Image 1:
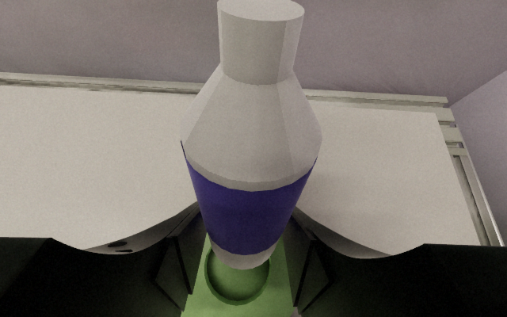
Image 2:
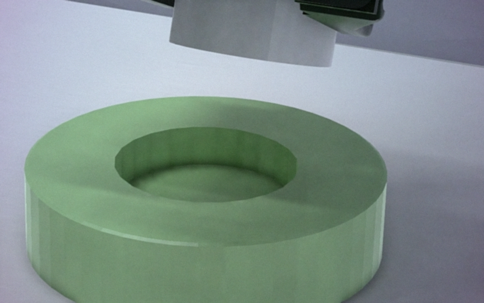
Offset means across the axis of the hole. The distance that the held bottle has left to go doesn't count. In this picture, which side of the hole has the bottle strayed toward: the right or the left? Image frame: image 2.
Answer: It has strayed toward the right.
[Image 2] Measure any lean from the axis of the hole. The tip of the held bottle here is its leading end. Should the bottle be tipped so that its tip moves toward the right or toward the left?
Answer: Its tip should move toward the right.
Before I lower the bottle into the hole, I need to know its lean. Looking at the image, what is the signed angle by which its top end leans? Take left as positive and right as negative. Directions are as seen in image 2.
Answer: -7.1°
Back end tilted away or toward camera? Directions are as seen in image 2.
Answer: away
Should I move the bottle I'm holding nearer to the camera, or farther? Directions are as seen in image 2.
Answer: I should move it nearer.
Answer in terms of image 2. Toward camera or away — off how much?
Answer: 22.1 mm away from the camera.
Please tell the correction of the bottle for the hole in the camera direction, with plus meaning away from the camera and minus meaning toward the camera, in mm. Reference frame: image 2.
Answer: -22.1 mm
